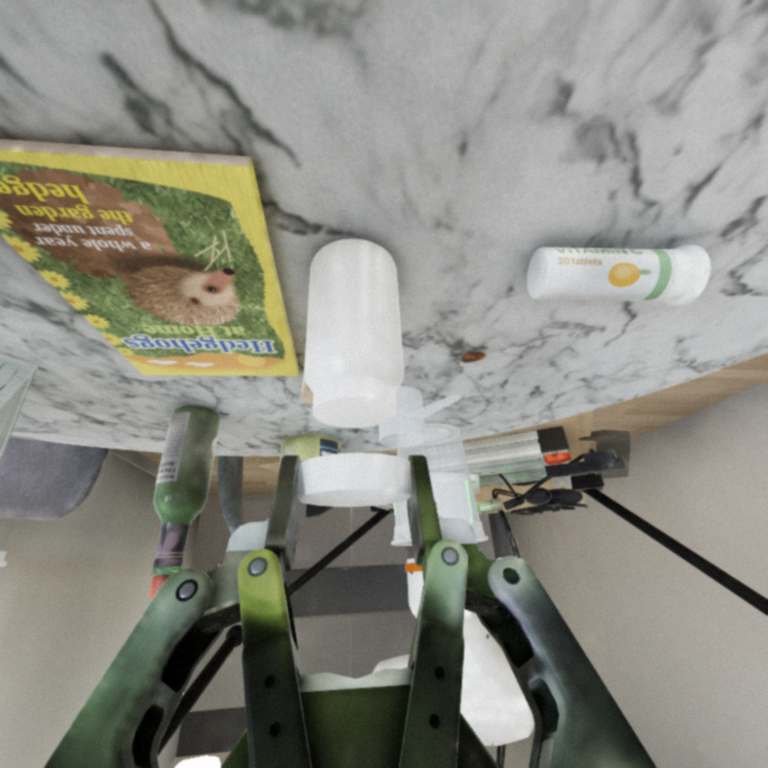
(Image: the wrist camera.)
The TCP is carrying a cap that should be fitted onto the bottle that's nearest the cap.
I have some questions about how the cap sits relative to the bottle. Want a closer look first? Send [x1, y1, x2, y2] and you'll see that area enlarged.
[200, 290, 460, 550]
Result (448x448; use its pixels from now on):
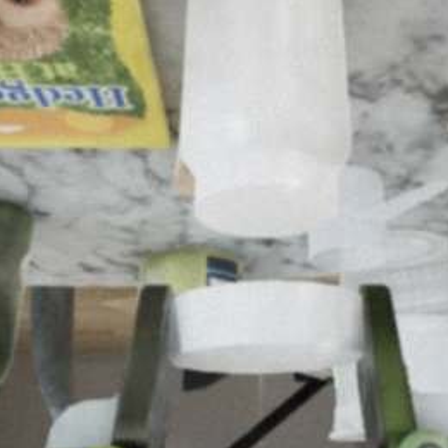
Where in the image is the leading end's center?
(268, 305)
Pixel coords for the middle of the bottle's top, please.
(266, 213)
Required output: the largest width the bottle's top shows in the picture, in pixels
145 px
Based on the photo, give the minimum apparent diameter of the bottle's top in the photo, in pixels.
54 px
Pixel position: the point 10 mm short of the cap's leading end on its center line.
(268, 347)
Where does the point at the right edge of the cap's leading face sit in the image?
(364, 303)
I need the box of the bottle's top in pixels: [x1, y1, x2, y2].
[193, 184, 338, 237]
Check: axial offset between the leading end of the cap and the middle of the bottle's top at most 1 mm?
No
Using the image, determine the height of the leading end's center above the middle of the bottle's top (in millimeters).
30.5 mm
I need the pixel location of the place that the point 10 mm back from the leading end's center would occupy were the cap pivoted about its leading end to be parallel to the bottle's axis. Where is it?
(268, 347)
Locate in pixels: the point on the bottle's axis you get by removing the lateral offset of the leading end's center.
(267, 320)
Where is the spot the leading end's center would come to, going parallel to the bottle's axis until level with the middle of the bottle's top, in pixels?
(267, 190)
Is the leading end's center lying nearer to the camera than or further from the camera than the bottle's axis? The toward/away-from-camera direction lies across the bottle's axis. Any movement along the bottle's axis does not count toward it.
Nearer
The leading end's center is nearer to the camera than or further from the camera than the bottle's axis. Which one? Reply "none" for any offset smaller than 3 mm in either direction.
Nearer
